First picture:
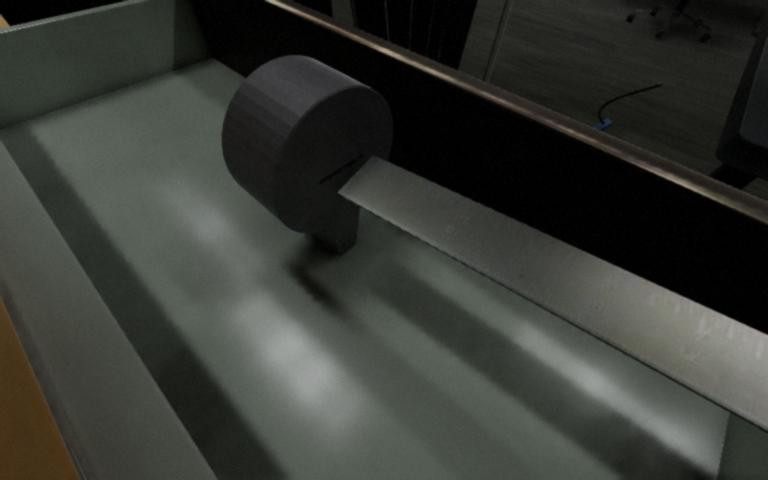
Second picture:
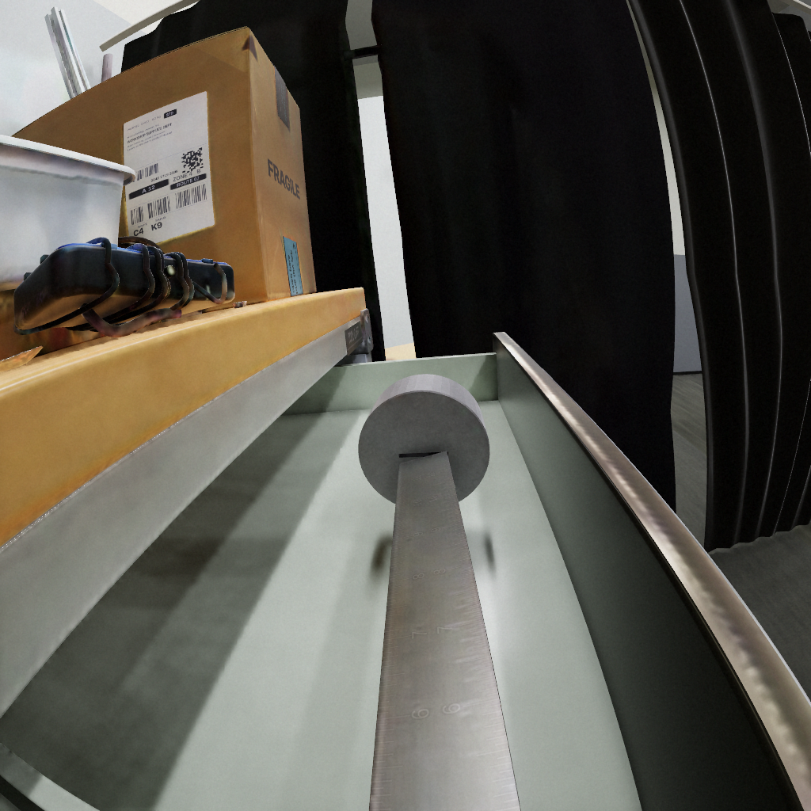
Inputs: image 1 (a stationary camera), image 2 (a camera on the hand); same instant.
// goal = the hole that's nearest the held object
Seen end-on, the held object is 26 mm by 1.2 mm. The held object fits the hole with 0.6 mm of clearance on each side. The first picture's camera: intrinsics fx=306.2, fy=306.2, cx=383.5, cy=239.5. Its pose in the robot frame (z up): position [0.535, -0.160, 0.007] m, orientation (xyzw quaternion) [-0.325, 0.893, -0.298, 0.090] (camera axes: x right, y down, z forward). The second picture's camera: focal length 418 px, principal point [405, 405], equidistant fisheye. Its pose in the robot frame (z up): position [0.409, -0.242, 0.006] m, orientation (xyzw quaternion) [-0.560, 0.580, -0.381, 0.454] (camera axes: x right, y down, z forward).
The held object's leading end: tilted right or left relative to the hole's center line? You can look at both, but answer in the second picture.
Left

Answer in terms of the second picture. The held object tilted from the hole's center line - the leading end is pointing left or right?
Left

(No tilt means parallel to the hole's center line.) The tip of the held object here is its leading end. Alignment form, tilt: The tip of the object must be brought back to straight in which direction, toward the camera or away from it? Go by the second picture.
The tip must be brought back 5° toward the camera.

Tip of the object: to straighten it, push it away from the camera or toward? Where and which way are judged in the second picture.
Toward

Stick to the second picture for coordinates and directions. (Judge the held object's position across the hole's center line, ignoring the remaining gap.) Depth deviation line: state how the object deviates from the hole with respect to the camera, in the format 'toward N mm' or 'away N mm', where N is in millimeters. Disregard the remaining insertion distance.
toward 2.1 mm

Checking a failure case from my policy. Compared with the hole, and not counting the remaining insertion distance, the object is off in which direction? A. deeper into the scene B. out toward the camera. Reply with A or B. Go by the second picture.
B

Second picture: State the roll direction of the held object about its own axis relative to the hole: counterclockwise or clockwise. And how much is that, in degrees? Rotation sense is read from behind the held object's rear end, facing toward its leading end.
Counterclockwise, 11°

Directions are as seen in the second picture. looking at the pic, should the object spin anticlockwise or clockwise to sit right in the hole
clockwise
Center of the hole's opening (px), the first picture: [341, 168]
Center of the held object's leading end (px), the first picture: [355, 174]
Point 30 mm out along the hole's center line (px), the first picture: [390, 202]
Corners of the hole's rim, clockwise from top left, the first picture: [318, 181], [362, 153], [362, 157], [319, 185]
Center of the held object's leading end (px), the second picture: [423, 458]
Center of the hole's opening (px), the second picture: [423, 454]
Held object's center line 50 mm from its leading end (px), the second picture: [425, 500]
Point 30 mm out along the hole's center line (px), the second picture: [420, 480]
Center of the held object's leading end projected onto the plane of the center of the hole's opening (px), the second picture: [423, 451]
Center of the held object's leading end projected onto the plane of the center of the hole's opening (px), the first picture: [342, 165]

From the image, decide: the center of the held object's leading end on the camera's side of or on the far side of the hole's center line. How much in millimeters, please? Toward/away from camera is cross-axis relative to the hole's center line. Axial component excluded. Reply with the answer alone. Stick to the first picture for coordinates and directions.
Camera's side, 1.4 mm

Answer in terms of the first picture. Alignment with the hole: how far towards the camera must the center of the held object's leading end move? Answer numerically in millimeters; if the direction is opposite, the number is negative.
-1.4
